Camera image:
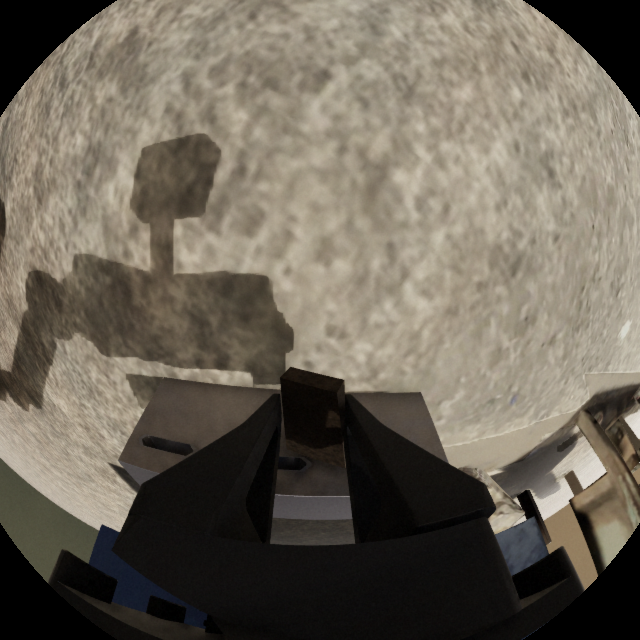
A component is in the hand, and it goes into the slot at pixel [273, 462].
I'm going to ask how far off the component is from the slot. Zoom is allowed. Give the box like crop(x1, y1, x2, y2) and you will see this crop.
crop(200, 340, 460, 600)
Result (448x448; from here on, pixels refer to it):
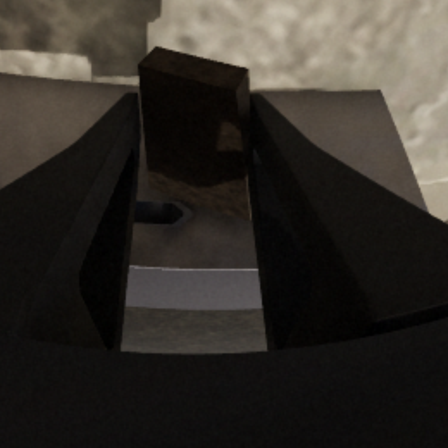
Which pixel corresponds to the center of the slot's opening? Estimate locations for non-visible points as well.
(125, 210)
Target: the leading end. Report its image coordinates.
(198, 204)
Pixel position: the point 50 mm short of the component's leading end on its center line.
(195, 87)
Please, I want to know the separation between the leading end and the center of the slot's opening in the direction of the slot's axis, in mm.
5.0 mm
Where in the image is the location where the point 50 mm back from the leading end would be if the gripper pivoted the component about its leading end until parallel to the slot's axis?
(211, 97)
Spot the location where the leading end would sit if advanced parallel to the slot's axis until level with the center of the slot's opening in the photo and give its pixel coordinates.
(197, 211)
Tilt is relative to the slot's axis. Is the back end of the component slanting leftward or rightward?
It slants leftward.
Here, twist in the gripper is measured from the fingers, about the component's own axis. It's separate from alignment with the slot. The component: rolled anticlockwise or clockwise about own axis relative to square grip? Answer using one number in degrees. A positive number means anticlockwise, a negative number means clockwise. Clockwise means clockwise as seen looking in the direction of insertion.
-24
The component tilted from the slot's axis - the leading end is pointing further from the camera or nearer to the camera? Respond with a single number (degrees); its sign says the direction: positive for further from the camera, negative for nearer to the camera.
-4
